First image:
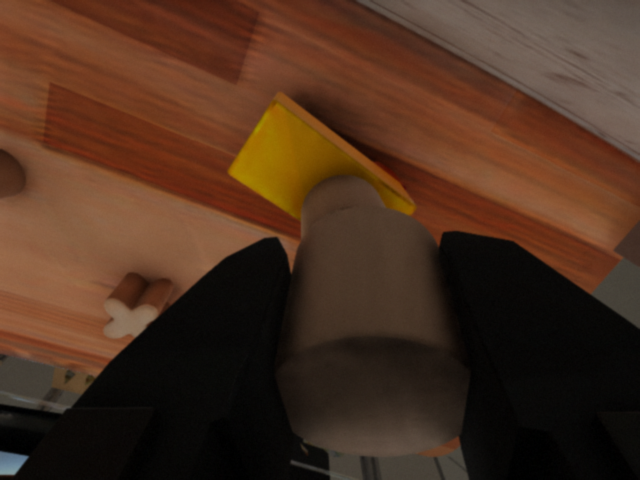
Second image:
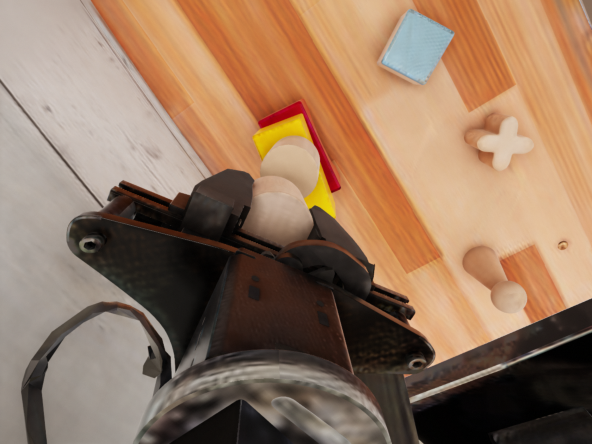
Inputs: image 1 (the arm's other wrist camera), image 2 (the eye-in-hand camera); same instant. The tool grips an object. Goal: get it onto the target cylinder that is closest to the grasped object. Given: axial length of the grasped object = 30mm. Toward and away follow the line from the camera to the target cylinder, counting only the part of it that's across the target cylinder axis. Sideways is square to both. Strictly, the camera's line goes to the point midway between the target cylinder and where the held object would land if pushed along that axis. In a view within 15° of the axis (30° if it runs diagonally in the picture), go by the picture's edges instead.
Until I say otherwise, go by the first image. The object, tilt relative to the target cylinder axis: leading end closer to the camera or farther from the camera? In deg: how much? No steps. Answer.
Closer, 6.0°

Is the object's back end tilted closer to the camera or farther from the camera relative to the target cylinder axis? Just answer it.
Farther

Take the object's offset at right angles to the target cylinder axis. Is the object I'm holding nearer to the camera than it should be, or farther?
It's nearer than it should be.

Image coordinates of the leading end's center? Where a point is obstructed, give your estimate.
[366, 267]

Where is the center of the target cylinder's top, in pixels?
[352, 255]

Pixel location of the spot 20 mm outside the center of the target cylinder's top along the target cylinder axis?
[363, 297]

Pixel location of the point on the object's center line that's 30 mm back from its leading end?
[371, 406]

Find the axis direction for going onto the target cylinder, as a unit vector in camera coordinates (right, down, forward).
[-0.04, -0.45, 0.89]

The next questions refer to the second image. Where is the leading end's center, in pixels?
[271, 208]

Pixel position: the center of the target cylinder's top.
[289, 174]

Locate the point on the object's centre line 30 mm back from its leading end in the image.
[274, 231]

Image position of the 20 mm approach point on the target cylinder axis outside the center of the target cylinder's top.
[284, 185]

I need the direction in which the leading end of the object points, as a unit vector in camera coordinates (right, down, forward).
[-0.10, -0.30, 0.95]

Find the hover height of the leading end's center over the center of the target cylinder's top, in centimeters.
2.4 cm

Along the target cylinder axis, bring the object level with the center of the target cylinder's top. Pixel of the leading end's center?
[278, 192]

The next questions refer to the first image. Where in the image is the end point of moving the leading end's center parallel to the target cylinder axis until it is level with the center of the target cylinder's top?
[351, 219]

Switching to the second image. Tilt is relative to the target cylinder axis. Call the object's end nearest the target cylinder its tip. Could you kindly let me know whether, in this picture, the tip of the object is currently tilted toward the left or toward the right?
The tip is tilted toward the left.

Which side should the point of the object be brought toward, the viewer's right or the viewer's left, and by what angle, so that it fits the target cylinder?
The viewer's right, 8.2°

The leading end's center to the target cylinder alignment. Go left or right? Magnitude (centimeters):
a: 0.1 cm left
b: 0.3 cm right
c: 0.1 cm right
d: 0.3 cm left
c

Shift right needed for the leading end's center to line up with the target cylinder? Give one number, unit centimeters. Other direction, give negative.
+0.1
